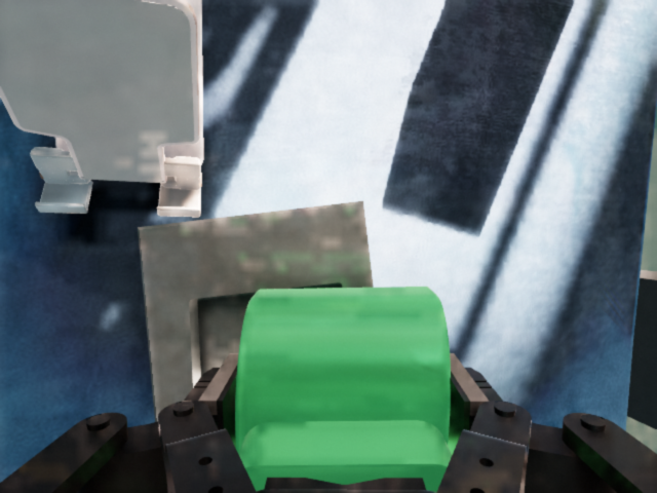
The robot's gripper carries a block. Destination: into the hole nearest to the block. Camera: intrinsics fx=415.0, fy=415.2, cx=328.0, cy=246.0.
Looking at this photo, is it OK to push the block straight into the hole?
No. Swing the block's back end 9 degrees toward the top of the picture, pivoting on its leading end. Turn it 5 degrees anticlockwise, as seen from its back end. Move the block 30.2 mm to the left and 3.7 mm toward the bottom of the picture. Then guide it straight in.
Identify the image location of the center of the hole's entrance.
(269, 366)
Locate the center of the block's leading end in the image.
(340, 366)
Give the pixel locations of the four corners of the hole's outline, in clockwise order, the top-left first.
(182, 300), (341, 282), (358, 434), (196, 450)
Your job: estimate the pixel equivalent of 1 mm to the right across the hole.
2.3
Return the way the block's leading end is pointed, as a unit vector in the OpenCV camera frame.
[0.01, -0.11, 0.99]
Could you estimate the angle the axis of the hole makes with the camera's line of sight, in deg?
17 degrees
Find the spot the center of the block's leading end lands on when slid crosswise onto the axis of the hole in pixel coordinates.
(262, 375)
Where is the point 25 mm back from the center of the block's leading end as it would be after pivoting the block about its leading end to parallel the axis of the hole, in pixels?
(340, 385)
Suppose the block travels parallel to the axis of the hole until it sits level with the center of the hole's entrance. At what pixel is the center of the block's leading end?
(340, 358)
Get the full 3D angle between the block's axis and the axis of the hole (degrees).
9 degrees
